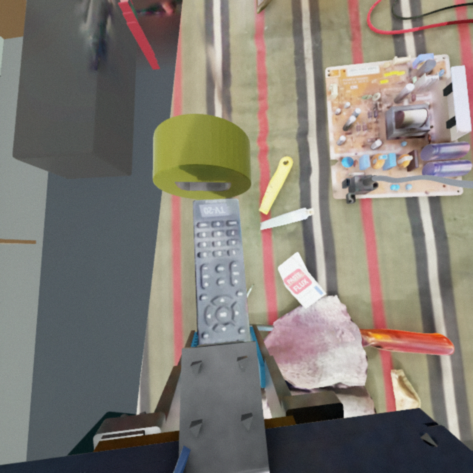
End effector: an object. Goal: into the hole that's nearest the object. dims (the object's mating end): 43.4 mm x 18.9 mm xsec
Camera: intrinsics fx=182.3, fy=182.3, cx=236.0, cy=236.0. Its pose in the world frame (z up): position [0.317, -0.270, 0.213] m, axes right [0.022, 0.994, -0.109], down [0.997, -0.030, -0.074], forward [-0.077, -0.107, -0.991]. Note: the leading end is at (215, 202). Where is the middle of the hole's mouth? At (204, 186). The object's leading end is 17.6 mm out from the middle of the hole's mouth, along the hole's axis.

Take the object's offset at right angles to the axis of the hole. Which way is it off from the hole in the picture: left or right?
Right
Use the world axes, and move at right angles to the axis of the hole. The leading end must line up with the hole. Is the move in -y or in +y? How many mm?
-y, 12.8 mm
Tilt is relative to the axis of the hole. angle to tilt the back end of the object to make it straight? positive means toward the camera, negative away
-3°
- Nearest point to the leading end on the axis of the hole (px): (204, 203)
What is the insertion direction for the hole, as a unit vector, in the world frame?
[-1.00, 0.00, 0.00]
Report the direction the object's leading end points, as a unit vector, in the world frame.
[-1.00, -0.06, -0.03]
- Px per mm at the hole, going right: 1.0
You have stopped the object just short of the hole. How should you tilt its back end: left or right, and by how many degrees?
Left, 3°
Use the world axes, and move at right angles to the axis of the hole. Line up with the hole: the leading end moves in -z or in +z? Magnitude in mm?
Hard to tell from this view: probably between 10.0 mm -z and 1.0 mm +z. I'd look again from closer, or from another side.
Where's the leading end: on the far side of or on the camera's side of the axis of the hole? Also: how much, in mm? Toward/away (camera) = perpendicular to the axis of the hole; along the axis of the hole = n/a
Unclear from this view: somewhere between 15.0 mm to the camera's side and 3.0 mm to the camera's side. A closer look or another angle would help.
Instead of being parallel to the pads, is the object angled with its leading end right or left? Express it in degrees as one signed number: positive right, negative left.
-1
